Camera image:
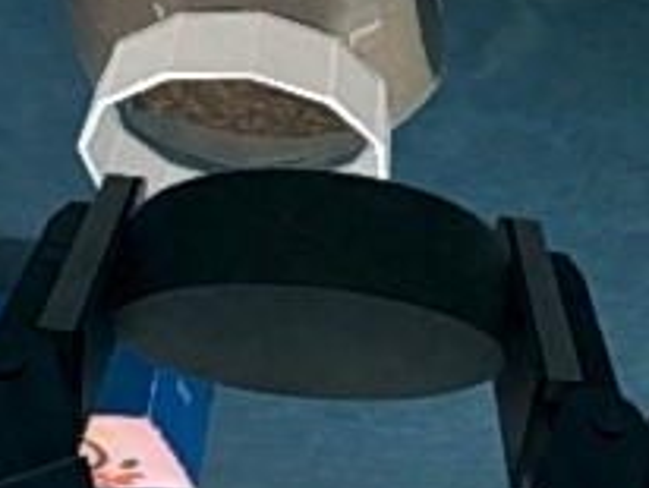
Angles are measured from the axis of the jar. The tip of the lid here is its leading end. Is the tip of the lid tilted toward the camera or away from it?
toward
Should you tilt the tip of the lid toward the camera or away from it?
away
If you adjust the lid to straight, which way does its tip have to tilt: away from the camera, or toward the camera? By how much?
Away from the camera, 8 degrees
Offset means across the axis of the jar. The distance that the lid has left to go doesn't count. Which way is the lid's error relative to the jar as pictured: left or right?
Right
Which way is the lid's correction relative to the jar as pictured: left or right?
Left
